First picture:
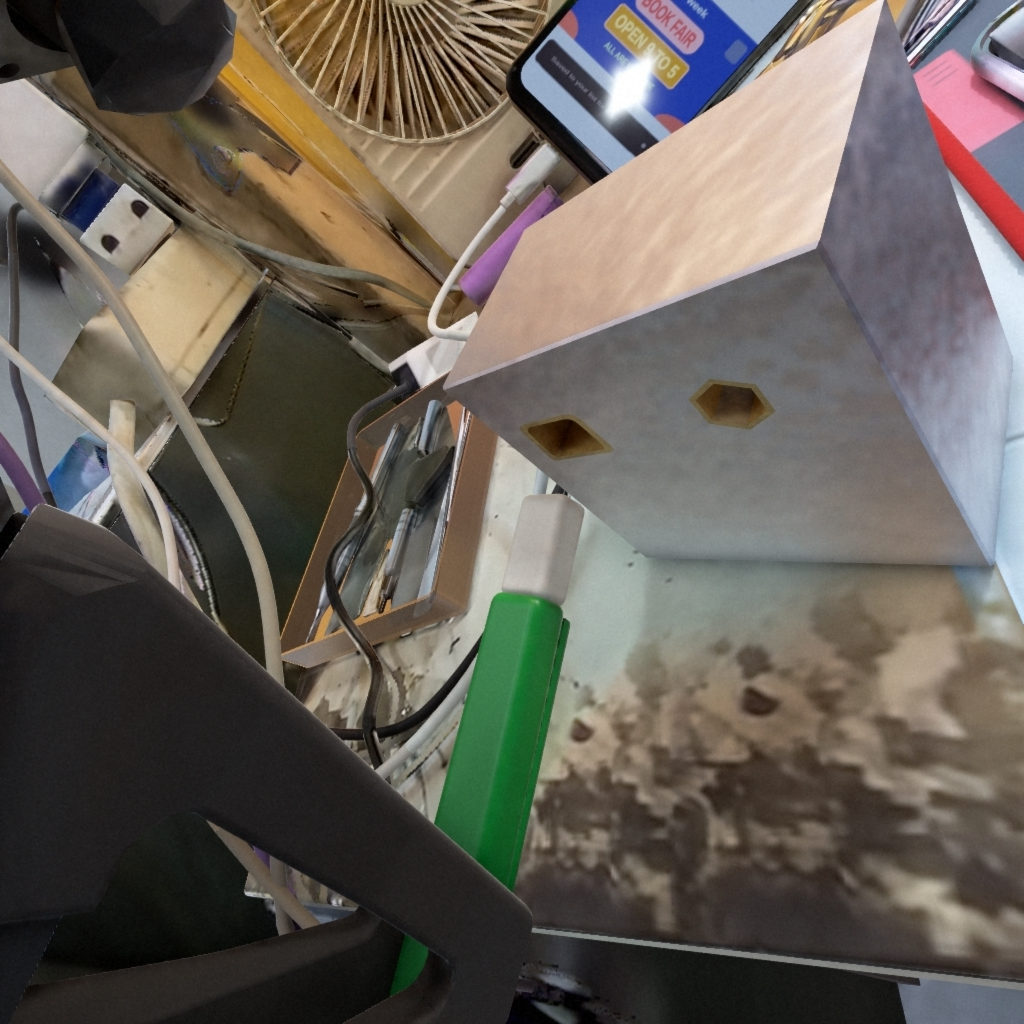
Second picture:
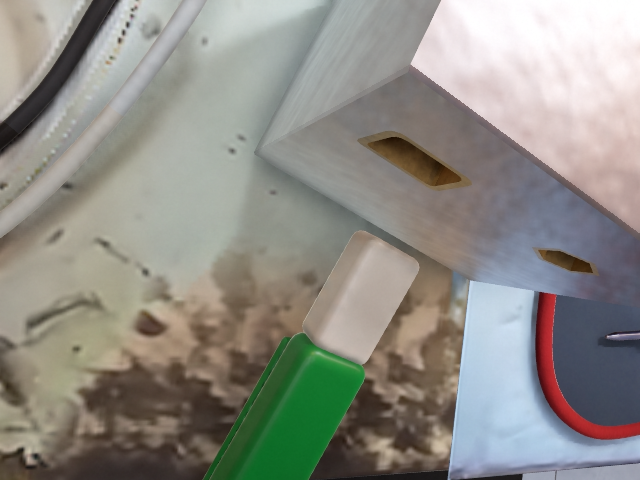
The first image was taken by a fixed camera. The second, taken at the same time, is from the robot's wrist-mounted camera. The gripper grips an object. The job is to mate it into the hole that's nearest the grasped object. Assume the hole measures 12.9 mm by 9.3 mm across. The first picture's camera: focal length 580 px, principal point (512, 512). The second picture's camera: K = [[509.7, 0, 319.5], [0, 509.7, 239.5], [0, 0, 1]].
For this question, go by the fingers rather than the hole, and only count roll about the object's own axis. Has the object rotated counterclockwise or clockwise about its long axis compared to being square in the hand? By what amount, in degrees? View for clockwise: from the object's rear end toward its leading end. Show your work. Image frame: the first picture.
Across its leading end, its midline runs from (533, 500) to (577, 498)
Square in the fingers, that would run from (535, 500) to (575, 497)
So it's rolled about 5° clockwise
Answer: 5° clockwise
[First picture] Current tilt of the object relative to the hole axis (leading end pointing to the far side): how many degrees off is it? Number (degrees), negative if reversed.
-6
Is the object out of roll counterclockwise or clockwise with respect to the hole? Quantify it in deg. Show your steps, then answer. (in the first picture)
Across its leading end, its midline runs from (533, 500) to (577, 498)
Matched to the hole, that would run from (535, 501) to (575, 497)
So it's rolled about 6° clockwise
Answer: 6° clockwise
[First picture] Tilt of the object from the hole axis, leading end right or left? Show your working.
Leading end at (554, 499)
50 mm back along its center line: (480, 817)
If it were straight, that would be at (430, 807)
The difference has a component of 52.8 px right
At about 7.03 px/mm, that's 52.8 / 7.03 = 7.5 mm
Its rear end leans asin(7.5 / 50) = 9° that way, so its leading end points left
Answer: left
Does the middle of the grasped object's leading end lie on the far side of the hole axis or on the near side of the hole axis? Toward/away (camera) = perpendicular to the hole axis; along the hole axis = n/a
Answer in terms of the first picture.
near side
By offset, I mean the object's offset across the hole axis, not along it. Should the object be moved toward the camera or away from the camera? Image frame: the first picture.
away from the camera
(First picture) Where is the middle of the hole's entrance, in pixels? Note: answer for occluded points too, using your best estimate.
(563, 438)
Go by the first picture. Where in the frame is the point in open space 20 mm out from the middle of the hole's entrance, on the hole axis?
(522, 537)
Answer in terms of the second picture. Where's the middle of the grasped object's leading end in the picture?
(390, 244)
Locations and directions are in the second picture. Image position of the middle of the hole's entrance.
(415, 162)
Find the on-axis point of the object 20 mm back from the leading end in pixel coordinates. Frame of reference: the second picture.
(322, 364)
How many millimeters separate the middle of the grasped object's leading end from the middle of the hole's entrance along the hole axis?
12.0 mm
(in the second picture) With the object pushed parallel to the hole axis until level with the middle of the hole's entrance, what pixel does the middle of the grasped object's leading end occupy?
(423, 172)
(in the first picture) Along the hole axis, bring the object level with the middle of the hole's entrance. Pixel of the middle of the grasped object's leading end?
(578, 440)
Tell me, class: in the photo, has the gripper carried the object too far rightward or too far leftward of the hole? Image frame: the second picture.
It has carried it too far rightward.
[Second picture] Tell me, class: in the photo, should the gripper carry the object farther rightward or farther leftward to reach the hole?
It should carry it farther leftward.
